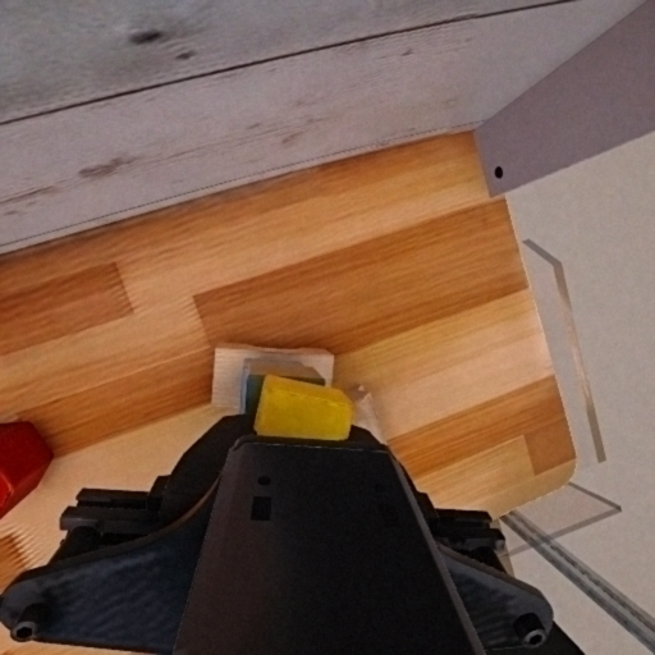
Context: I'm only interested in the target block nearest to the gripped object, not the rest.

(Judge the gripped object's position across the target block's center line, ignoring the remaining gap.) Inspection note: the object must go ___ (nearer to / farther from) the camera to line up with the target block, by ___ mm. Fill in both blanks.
Nearer to, 2.0 mm

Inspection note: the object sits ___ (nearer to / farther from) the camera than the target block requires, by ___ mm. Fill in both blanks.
Farther from, 2.0 mm

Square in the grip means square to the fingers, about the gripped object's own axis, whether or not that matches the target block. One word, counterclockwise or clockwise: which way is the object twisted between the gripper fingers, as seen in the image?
clockwise

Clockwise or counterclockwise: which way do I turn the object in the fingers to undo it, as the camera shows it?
counterclockwise

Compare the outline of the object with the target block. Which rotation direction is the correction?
Counterclockwise

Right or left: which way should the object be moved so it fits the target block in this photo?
left

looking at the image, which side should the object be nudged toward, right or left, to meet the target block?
left

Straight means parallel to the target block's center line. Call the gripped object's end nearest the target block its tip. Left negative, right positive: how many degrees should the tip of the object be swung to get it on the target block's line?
-3°
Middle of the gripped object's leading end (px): [295, 420]
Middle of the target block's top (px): [284, 415]
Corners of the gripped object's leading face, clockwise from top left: [266, 373], [341, 389], [324, 466], [248, 452]
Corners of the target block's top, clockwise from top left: [246, 374], [327, 378], [320, 455], [240, 453]
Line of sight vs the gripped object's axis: 14 degrees
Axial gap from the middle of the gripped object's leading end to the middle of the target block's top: 4.5 mm
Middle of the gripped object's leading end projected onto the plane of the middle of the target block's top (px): [294, 417]
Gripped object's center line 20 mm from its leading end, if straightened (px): [302, 438]
